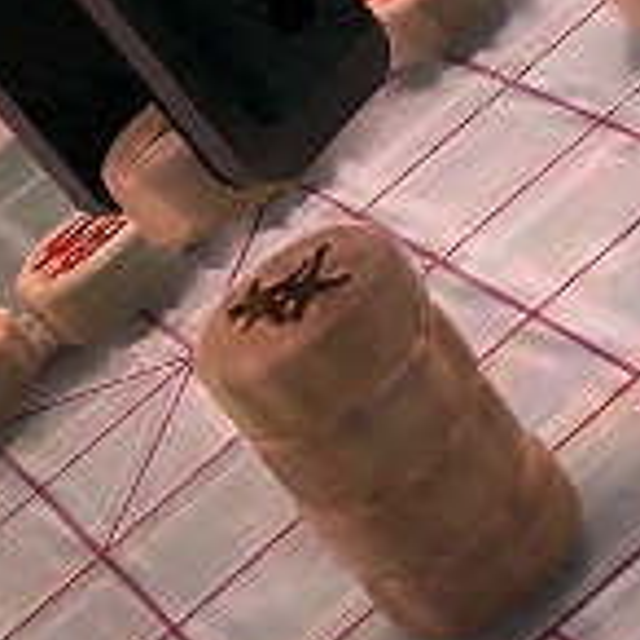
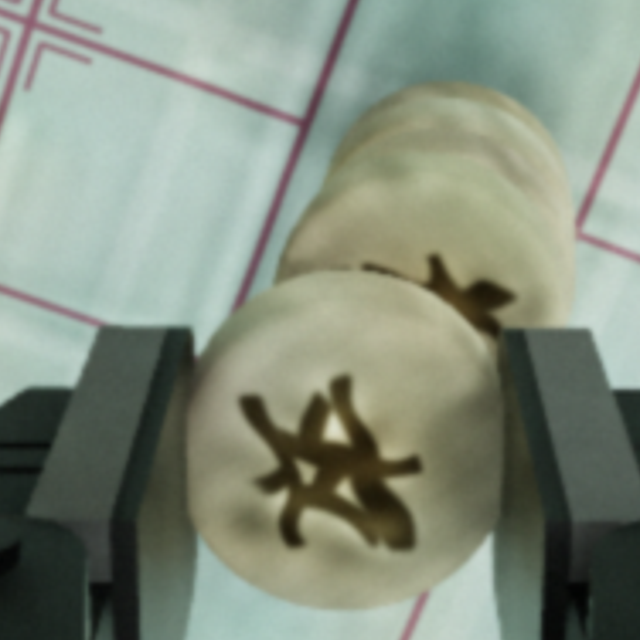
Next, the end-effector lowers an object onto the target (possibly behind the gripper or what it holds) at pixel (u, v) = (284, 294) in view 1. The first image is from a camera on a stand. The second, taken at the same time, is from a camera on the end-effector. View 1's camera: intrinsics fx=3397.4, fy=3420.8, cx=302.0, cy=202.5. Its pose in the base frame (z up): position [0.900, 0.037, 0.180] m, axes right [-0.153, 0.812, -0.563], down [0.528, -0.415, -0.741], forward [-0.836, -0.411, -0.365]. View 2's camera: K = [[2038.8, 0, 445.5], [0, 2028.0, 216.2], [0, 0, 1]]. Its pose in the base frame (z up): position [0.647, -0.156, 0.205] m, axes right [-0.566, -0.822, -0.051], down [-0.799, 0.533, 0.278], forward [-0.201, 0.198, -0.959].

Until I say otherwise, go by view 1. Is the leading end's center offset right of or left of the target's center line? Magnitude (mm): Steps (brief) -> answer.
Leading end at [252, 172], target at [284, 294]
Gap along the axis ≈ 13.9 mm
Pushed straight on, it lands at [327, 272]
Its miss has a component of 48.0 px right
Scale that way ≈ 9.57 px/mm
Offset = 48.0 / 9.57 = 5.0 mm
Final answer: Right, 5.0 mm
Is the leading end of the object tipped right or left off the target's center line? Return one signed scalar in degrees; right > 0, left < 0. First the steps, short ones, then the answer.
Leading end at [252, 172]
10 mm back along its center line: [192, 98]
If it were straight, that would be at [196, 99]
The difference has a component of 2.7 px left
At about 9.83 px/mm, that's 2.7 / 9.83 = 0.3 mm
Its back end leans asin(0.3 / 10) = 2° that way, so its leading end points right
Final answer: 2
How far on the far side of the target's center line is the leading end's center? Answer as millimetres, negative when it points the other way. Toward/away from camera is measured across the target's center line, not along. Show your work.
View 1: leading end at [252, 172], target at [284, 294]
View 2: leading end at [345, 414], target at [415, 319]
Let g be the gap along the axis, d the offset away from view 1's camera, and s the offset to the right in view 1
s ≈ 5.0 mm
In view 1 it looks 11.9 mm out along the axis: 0.92 g + 0.38 d = 11.9
In view 2 it looks -3.9 mm across the axis (right is positive): 0.95 d - 0.3 s = -3.9
Solving: g = 14.0 mm, d = -2.5 mm
Final answer: -2.5
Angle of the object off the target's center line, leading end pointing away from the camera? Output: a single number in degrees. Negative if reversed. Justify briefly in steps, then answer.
If it were straight, the object would be seen about 70° from end-on
It's seen about 75° from end-on
Its back end leans 75 - 70 = 5° away from the camera, so its leading end points toward the camera
Final answer: -5
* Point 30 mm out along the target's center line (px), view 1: [118, 77]
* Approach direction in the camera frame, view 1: [0.56, 0.74, 0.37]
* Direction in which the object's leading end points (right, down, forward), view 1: [0.60, 0.75, 0.28]
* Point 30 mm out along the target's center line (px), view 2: [387, 458]
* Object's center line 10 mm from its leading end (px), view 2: [345, 467]
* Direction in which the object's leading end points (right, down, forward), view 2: [-0.04, -0.30, 0.95]
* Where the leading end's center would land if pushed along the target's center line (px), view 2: [362, 354]
